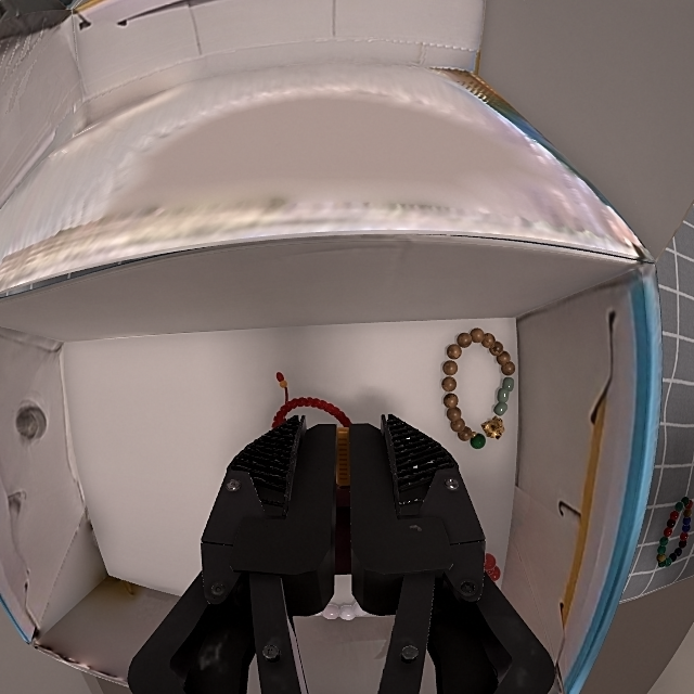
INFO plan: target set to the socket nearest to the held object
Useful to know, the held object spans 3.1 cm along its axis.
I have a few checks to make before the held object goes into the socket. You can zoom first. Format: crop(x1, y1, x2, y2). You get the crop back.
crop(290, 400, 400, 510)
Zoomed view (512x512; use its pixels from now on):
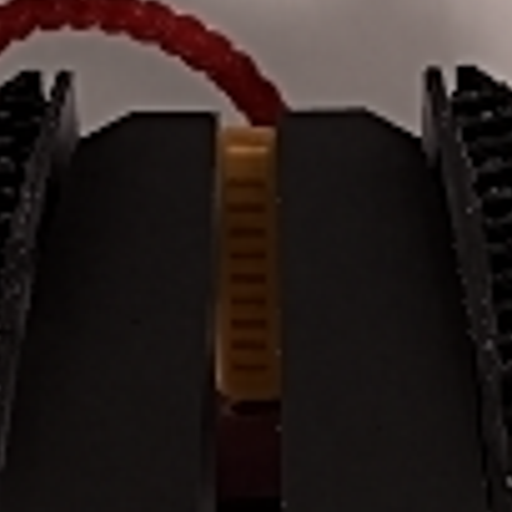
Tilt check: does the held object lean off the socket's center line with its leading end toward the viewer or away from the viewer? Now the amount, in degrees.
Away, 12.3°
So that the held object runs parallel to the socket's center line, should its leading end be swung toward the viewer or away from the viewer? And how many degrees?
Toward, 12.3°
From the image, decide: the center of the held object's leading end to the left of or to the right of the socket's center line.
Left
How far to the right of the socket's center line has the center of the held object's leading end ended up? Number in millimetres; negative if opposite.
-1.6
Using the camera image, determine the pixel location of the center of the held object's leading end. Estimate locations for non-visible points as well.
[252, 395]
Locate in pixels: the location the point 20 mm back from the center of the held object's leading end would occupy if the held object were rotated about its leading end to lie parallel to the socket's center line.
[232, 213]
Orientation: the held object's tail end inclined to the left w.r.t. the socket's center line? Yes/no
No
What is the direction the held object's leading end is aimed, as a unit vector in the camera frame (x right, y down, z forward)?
[0.02, 0.99, 0.15]
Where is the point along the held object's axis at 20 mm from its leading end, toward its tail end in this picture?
[248, 225]
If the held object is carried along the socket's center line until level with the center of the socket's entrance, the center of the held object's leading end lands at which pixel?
[253, 401]
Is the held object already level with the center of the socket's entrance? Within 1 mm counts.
Yes
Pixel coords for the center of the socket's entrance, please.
[269, 405]
